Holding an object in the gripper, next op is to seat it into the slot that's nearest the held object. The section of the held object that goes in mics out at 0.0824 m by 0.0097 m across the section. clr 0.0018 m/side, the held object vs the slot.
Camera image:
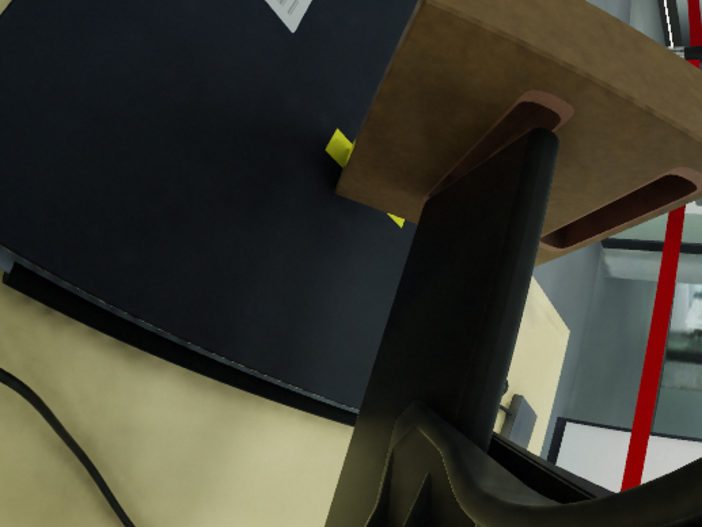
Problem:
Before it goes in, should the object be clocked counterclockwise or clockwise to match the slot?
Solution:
counterclockwise
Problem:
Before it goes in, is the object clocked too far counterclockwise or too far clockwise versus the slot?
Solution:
clockwise
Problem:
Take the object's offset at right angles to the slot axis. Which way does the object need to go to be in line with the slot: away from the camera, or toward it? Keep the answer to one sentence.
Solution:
It needs to go toward the camera.
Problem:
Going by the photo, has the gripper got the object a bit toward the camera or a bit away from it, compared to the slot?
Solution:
A bit away from the camera, 3.0 mm.
